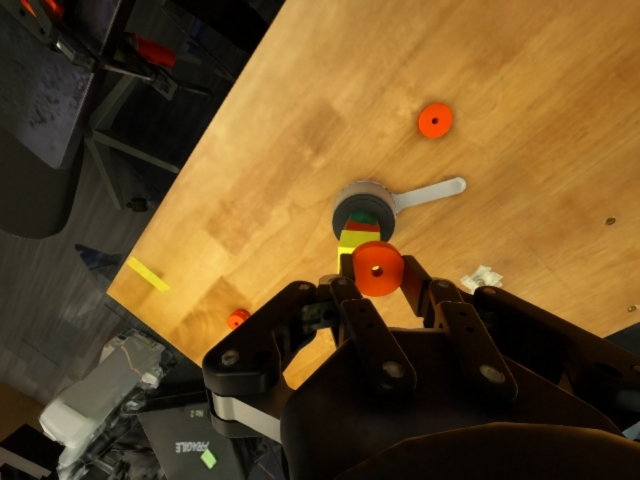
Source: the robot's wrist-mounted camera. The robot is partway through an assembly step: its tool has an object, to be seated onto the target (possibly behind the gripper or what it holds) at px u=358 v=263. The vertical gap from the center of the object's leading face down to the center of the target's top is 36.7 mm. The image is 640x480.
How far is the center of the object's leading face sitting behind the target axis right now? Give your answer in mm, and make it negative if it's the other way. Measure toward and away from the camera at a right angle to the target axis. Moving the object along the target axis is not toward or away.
-18
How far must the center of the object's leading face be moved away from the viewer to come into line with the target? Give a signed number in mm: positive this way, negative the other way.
18
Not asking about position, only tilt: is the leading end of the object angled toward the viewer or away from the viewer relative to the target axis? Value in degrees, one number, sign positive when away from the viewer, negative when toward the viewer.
1.4
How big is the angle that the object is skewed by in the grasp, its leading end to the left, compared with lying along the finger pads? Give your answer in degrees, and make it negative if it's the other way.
-0.1
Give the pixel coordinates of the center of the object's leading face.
[374, 265]
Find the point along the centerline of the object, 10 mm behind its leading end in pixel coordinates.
[377, 272]
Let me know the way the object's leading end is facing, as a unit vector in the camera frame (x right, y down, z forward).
[0.04, -0.35, 0.94]
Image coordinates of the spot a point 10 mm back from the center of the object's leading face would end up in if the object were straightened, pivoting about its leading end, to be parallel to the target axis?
[374, 272]
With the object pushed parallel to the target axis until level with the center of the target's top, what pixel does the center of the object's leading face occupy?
[374, 244]
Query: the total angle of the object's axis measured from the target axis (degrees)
8.4°
